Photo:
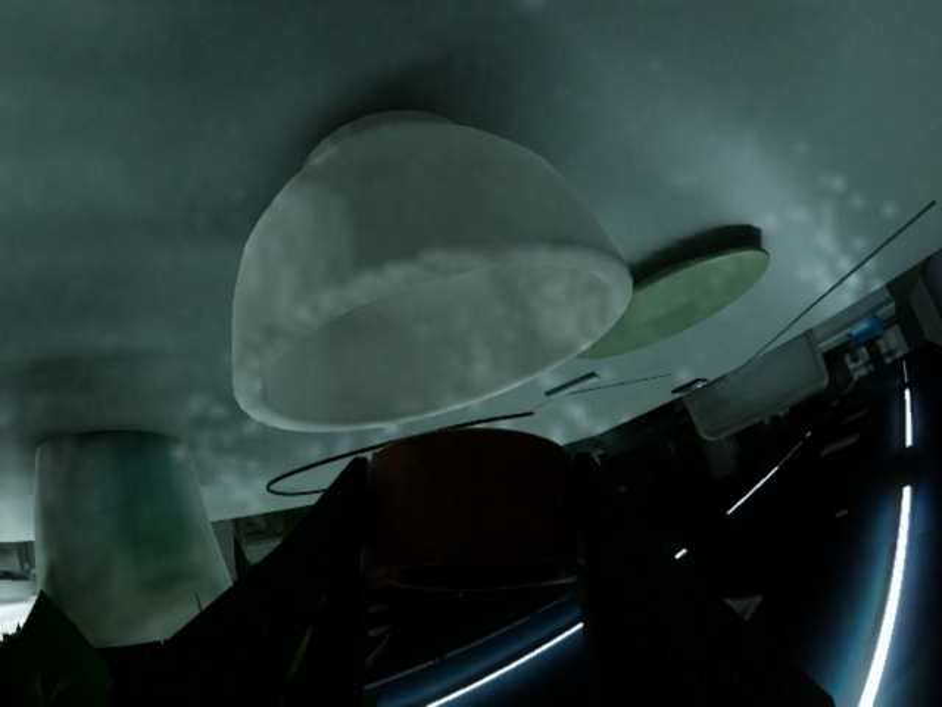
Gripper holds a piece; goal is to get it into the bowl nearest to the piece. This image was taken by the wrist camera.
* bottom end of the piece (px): [470, 470]
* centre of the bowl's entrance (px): [443, 369]
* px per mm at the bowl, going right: 4.2
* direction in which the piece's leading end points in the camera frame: [-0.02, -0.81, 0.59]
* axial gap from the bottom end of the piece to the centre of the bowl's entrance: 24.4 mm
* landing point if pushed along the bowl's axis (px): [441, 375]
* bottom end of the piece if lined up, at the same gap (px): [473, 467]
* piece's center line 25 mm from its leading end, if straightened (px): [502, 569]
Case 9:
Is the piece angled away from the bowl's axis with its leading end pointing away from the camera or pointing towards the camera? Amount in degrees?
away, 18 degrees
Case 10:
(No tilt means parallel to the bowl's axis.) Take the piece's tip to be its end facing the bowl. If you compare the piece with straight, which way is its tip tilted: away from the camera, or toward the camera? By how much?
Away from the camera, 18 degrees
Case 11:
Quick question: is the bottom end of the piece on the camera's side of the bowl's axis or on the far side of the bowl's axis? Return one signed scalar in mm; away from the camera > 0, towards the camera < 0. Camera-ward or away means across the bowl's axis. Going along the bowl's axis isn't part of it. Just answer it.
4.1
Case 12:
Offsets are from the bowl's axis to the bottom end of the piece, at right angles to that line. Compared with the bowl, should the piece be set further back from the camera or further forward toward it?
Further forward
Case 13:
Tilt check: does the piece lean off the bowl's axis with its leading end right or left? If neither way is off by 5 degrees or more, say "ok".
right
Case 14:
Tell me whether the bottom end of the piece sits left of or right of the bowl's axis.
left
